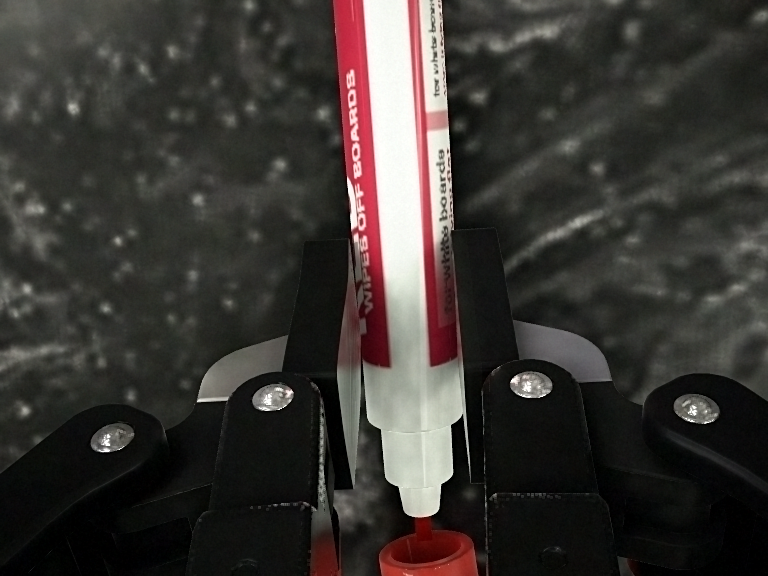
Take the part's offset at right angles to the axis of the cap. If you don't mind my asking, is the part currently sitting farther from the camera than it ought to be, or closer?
farther
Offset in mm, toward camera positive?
-1.6 mm
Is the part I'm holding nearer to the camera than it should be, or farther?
It's farther than it should be.
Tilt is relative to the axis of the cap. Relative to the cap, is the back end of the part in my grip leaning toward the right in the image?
Yes
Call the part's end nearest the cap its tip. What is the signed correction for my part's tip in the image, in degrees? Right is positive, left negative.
5°
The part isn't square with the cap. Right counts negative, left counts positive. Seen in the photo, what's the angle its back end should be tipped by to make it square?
5°
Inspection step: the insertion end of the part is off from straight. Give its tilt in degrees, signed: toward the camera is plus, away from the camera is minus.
-7°
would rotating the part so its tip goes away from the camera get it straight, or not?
no
